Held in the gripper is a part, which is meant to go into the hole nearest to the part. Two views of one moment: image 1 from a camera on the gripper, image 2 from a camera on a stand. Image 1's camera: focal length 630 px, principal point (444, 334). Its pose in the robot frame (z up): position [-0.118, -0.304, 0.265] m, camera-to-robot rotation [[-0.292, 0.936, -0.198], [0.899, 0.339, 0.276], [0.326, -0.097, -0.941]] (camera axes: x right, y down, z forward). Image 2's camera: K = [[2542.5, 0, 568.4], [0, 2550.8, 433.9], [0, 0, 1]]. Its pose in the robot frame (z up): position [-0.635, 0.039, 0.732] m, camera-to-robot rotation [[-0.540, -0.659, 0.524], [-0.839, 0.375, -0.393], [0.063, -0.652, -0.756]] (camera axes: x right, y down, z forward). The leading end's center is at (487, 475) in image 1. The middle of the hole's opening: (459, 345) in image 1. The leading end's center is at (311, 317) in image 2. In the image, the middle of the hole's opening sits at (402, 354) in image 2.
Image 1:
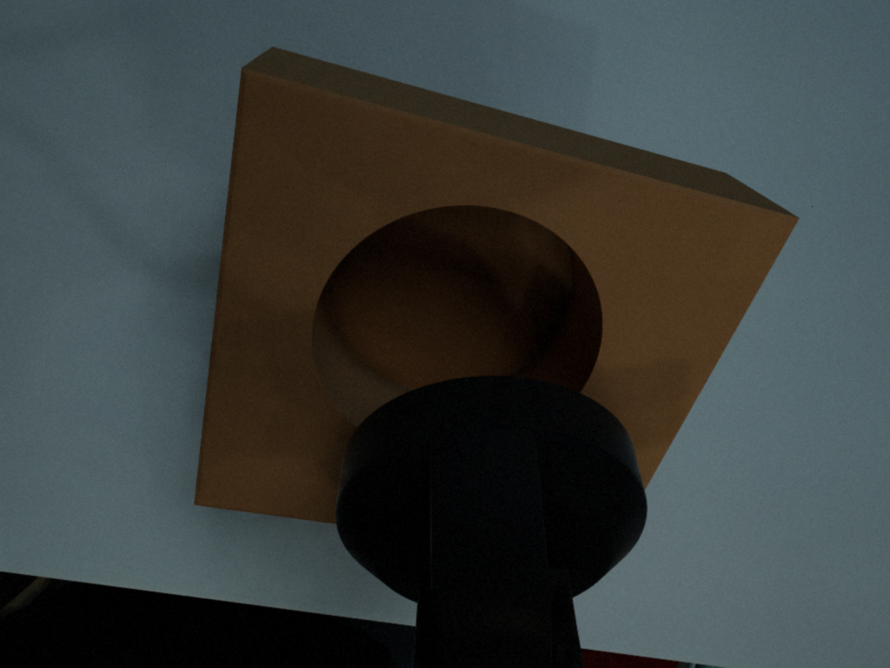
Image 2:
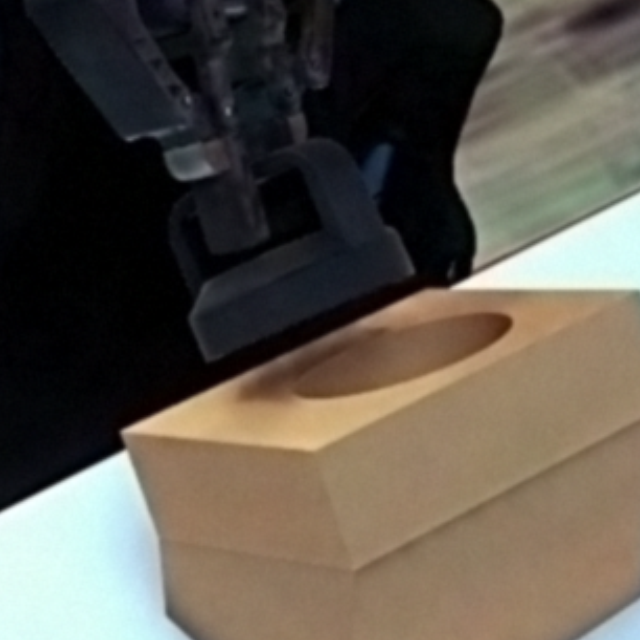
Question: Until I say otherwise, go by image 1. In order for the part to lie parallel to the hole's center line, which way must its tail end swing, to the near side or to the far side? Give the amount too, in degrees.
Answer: 11° to the near side
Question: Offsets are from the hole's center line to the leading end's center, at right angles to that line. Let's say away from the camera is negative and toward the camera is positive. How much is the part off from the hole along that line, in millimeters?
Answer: -29.5 mm
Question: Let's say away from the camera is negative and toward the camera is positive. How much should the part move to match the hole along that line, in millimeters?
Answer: +29.5 mm
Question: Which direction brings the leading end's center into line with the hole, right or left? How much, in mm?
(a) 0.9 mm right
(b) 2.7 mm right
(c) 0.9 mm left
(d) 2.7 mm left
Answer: c
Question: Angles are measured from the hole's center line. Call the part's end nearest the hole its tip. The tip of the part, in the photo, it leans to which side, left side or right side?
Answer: right
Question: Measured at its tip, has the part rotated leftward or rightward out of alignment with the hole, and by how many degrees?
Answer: Rightward, 6°
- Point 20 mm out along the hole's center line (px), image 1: (467, 389)
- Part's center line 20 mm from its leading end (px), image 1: (491, 546)
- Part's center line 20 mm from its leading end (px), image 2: (287, 261)
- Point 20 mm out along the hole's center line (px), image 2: (384, 298)
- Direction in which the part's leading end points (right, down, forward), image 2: [0.39, 0.92, 0.08]
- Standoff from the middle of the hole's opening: 18.2 mm
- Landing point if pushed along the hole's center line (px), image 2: (328, 368)
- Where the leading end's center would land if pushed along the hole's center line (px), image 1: (478, 431)
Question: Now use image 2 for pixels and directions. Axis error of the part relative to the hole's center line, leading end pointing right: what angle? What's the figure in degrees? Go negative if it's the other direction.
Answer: 5
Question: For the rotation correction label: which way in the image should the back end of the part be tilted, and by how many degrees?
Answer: Right, 5°
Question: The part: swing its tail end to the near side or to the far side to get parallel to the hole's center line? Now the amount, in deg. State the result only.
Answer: 12° to the near side
